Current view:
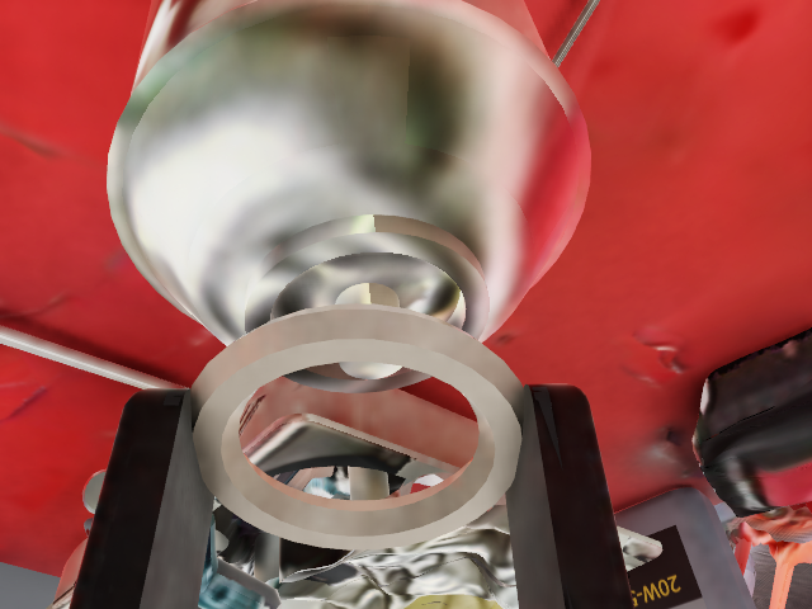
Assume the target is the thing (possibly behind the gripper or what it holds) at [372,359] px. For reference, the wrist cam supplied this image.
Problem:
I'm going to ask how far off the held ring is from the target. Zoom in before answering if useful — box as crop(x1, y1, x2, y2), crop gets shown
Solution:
crop(70, 109, 570, 609)
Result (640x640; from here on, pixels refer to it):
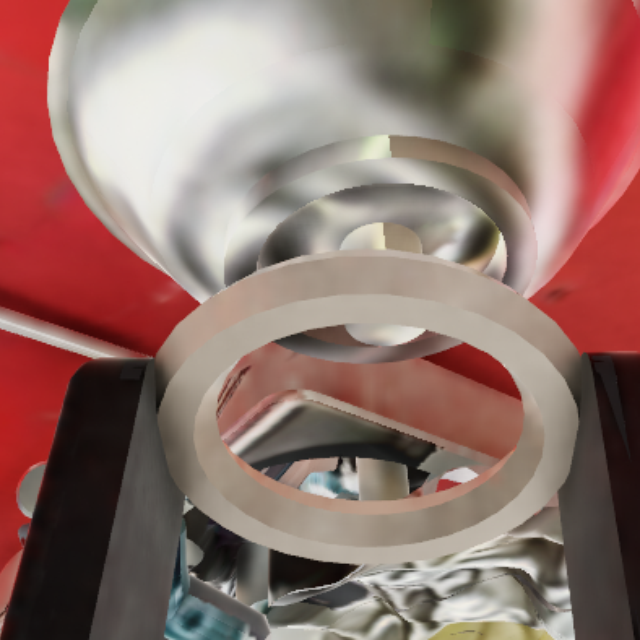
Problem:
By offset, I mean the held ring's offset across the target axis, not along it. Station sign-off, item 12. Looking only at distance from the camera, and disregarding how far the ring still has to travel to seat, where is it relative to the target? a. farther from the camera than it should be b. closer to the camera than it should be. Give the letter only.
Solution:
a
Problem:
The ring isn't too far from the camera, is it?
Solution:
Yes, it is.
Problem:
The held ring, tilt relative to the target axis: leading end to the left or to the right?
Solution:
right
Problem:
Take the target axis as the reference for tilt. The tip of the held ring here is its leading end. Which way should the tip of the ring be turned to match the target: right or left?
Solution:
Left
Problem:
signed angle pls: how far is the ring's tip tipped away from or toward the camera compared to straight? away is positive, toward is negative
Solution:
+9°
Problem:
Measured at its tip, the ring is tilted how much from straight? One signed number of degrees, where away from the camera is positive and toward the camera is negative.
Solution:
+9°
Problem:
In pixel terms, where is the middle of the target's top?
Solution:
(388, 320)
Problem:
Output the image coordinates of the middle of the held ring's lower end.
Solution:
(371, 401)
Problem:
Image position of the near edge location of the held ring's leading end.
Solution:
(357, 240)
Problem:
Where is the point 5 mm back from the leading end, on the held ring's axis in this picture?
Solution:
(370, 443)
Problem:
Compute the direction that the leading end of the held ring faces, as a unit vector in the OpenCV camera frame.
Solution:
[-0.02, -0.64, 0.77]
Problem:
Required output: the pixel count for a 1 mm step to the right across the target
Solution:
10.9
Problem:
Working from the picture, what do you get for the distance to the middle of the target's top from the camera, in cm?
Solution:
9.0 cm
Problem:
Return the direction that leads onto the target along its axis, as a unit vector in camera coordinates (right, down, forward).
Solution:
[-0.11, -0.75, 0.66]
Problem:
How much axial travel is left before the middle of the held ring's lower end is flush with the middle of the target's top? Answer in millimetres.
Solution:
3.5 mm
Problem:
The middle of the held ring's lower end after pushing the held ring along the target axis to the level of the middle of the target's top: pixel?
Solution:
(369, 371)
